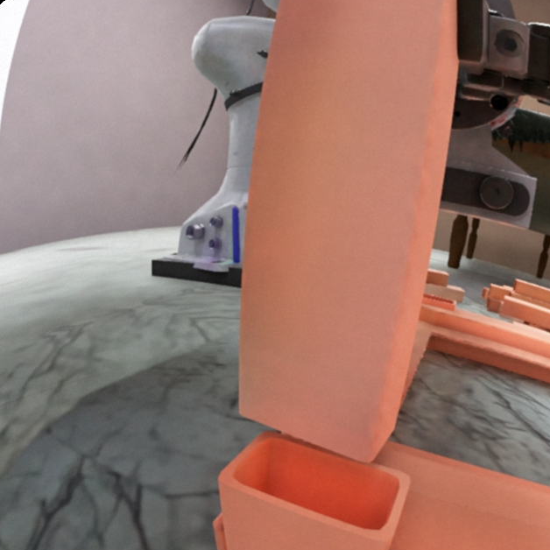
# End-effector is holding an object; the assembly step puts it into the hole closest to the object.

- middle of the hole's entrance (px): [317, 478]
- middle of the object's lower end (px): [317, 419]
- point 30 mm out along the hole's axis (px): [332, 355]
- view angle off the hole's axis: 49.2 deg
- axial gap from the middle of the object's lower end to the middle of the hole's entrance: 7 mm
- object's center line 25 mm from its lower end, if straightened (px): [328, 323]
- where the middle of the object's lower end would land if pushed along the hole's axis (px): [315, 441]
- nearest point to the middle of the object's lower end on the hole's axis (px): [320, 455]
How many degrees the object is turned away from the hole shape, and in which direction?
5.1° clockwise
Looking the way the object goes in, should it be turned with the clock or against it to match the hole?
Against it
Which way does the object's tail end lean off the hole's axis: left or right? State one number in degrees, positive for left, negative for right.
-0.2
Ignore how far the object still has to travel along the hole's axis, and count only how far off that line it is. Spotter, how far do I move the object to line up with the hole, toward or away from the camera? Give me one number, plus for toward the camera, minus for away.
+15 mm
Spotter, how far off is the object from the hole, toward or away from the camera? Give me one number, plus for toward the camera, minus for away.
-15 mm
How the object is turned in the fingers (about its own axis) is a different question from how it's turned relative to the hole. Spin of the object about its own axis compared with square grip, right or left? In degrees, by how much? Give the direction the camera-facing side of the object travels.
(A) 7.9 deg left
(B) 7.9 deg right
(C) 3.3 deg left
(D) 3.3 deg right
C
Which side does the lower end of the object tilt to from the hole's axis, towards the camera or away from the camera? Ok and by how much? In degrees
0.8 deg towards
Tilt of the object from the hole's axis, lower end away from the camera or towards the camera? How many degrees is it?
0.8 deg towards
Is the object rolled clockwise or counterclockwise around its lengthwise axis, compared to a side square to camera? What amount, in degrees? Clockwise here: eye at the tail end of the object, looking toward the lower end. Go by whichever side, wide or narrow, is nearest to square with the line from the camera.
24.5 deg clockwise
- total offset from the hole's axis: 15 mm
